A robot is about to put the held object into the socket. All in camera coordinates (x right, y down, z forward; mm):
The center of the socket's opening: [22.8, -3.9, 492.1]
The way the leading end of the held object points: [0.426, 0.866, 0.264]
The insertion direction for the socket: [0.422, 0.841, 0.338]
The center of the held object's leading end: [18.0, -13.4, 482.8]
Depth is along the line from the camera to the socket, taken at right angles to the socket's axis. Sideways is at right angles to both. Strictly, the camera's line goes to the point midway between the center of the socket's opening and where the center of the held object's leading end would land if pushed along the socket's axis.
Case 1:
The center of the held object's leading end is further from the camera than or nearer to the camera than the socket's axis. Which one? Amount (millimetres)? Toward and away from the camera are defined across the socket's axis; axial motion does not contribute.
nearer, 5.2 mm
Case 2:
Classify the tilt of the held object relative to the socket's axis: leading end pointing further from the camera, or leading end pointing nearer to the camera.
nearer
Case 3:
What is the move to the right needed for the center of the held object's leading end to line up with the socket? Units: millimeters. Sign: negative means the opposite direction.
-0.2
